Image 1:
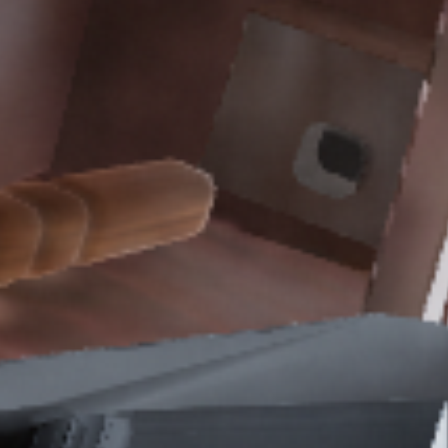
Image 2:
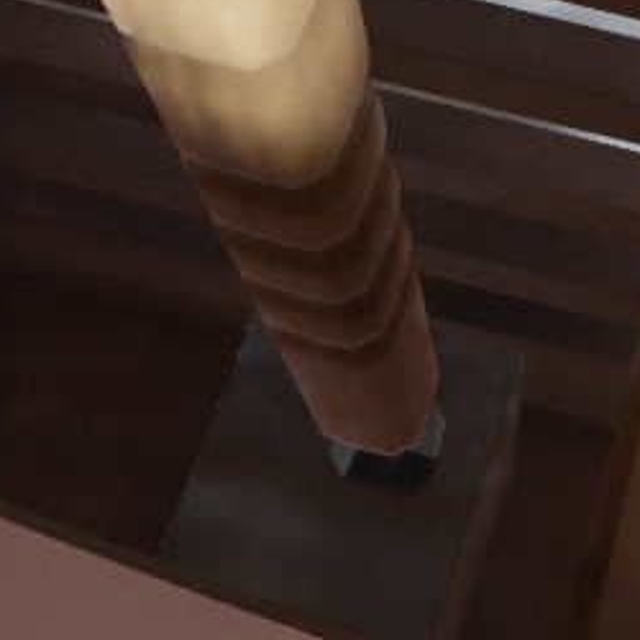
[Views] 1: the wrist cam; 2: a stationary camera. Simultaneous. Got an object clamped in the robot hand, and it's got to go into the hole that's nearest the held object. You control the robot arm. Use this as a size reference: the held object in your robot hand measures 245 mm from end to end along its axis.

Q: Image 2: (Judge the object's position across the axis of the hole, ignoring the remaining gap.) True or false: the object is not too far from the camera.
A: True
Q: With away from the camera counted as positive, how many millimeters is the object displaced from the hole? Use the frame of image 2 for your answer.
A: -8.7 mm
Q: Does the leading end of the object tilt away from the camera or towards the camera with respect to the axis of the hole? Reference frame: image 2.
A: Away
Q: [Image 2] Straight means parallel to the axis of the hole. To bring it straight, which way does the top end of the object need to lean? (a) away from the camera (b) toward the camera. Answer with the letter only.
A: a
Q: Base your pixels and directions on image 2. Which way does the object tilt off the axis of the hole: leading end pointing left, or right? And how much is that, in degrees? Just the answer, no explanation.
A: 3 deg right
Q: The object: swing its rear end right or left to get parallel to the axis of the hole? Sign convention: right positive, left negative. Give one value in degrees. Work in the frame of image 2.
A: 3
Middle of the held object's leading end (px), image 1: [182, 197]
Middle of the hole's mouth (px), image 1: [330, 160]
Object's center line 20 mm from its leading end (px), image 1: [96, 215]
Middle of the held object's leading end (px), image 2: [376, 395]
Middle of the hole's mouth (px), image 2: [388, 438]
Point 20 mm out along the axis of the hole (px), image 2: [384, 341]
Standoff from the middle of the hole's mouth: 33.0 mm
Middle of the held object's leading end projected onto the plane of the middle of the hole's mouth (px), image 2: [384, 551]
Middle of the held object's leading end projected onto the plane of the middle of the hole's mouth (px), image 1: [256, 156]
